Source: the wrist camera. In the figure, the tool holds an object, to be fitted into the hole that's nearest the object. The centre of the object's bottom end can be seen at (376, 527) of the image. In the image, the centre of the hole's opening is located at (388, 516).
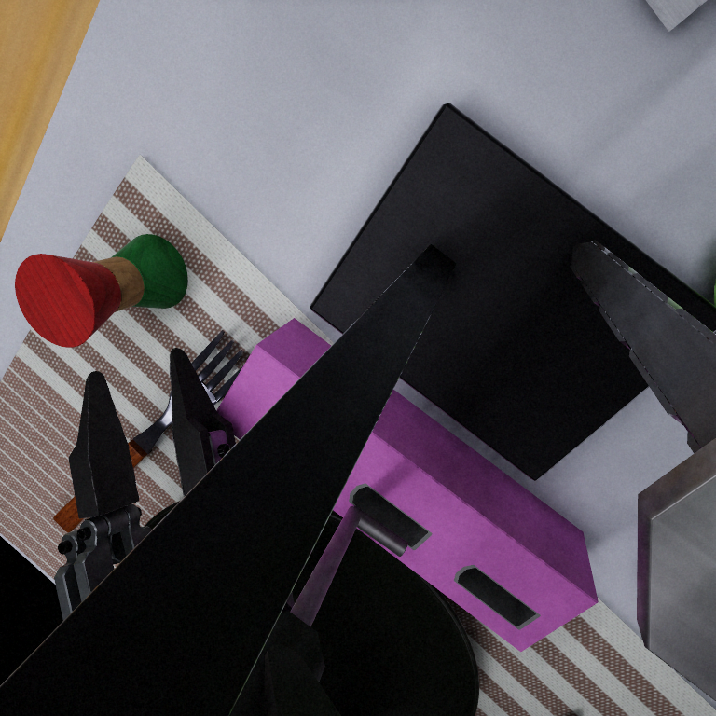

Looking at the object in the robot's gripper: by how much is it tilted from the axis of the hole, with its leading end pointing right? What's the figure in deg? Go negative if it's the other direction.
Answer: 0

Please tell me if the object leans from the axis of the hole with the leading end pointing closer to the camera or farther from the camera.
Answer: farther

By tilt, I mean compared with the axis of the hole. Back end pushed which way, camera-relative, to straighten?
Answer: Away from the camera.

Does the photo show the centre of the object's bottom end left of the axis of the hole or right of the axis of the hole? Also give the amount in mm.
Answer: left, 3 mm

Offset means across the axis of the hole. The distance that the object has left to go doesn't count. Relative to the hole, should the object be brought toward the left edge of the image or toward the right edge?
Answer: It should be brought toward the right edge.

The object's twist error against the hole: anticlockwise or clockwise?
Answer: The twist error is anticlockwise.

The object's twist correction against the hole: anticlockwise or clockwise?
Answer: The twist correction is clockwise.

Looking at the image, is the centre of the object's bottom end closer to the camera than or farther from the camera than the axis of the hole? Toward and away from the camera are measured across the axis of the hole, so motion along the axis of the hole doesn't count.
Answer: farther

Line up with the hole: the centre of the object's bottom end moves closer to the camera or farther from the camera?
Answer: closer

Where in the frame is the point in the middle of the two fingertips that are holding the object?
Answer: (255, 678)

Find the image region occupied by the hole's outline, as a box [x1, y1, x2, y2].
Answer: [352, 487, 427, 546]

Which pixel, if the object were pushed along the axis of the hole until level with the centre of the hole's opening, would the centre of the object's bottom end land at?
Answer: (379, 518)

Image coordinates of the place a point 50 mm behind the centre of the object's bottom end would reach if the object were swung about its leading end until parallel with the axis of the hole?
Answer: (338, 634)
